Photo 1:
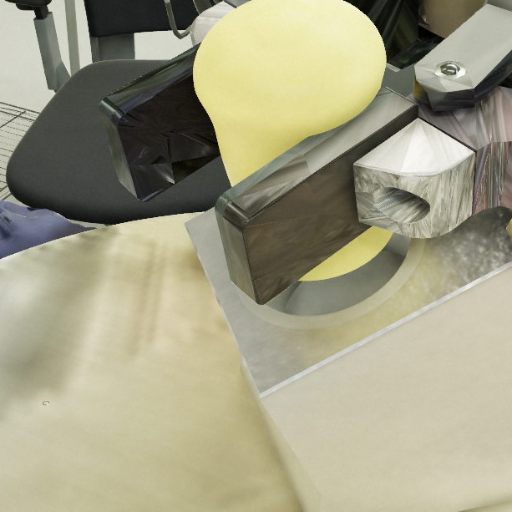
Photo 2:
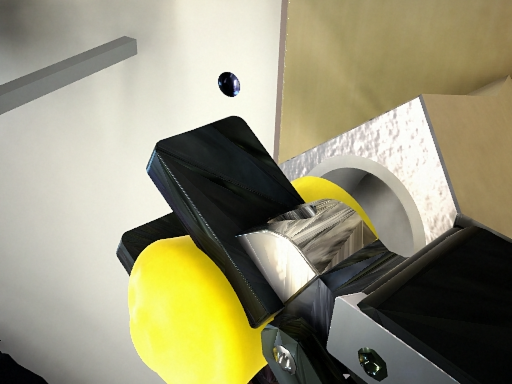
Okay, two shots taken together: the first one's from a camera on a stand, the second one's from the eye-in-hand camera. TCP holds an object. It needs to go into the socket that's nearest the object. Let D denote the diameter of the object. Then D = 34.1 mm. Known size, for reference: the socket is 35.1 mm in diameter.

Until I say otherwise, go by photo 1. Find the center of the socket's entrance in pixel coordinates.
(326, 247)
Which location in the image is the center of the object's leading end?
(311, 214)
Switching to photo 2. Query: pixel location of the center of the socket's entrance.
(350, 238)
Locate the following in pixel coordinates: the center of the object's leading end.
(326, 245)
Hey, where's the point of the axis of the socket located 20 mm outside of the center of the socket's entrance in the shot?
(294, 253)
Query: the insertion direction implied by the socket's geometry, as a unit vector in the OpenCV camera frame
[0.74, -0.10, 0.67]
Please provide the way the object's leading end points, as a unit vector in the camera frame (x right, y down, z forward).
[0.76, -0.31, 0.57]
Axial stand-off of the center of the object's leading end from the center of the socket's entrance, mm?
9 mm
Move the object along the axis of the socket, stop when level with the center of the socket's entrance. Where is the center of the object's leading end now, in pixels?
(351, 238)
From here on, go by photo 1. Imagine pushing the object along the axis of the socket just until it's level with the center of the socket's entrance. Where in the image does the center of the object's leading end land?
(326, 245)
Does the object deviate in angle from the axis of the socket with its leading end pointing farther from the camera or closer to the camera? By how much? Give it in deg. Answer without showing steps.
Farther, 7 degrees
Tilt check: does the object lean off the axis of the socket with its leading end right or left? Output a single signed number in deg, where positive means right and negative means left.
-11
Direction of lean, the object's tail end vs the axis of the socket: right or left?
Right
